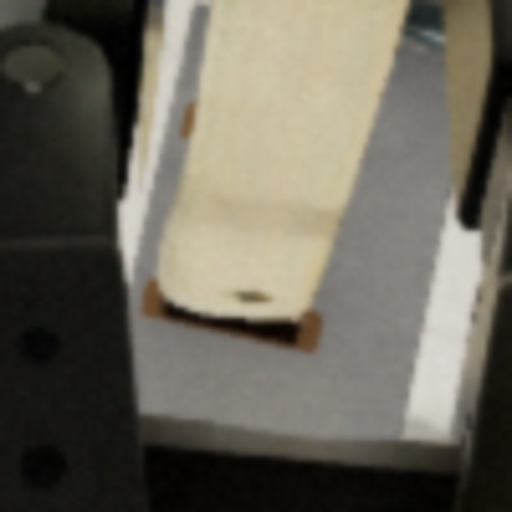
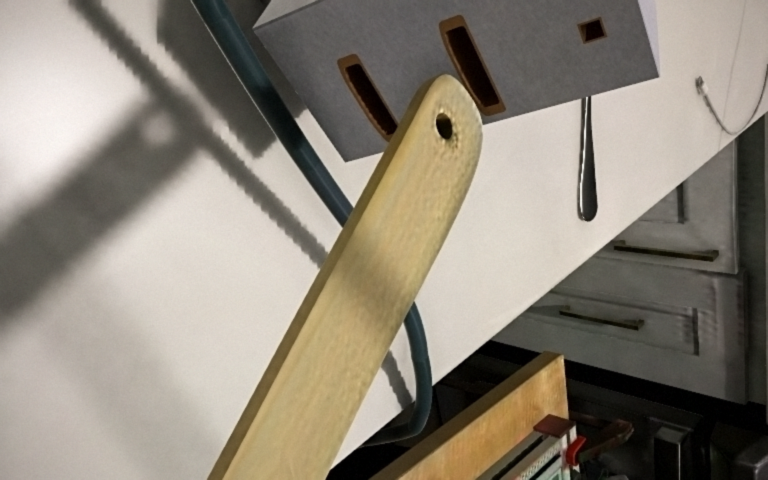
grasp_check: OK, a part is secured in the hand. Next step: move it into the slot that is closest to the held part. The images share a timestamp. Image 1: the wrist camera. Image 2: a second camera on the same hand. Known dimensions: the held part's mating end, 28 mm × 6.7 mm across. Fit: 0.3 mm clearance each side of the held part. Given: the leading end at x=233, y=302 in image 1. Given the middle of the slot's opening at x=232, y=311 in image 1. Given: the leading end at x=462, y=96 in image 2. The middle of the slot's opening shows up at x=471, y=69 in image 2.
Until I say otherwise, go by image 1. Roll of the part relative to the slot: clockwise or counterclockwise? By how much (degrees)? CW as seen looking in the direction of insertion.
counterclockwise, 7 deg
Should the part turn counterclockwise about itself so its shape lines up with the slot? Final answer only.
no
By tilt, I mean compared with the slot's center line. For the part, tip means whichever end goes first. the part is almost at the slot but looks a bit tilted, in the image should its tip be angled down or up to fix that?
its tip should be angled up.
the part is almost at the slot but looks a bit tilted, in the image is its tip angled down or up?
its tip is angled down.
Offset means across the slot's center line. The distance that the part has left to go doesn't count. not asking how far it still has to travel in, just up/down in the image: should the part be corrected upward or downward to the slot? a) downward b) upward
a
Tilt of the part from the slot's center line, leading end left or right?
left
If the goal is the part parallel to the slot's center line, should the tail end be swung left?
yes
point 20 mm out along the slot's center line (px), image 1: x=232, y=303
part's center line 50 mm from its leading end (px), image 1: x=246, y=230
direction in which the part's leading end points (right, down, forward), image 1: [0.00, 0.31, 0.95]
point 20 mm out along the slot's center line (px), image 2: x=461, y=109
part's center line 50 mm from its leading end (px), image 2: x=400, y=223
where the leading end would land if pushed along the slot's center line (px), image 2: x=469, y=70
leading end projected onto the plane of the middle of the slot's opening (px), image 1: x=233, y=308
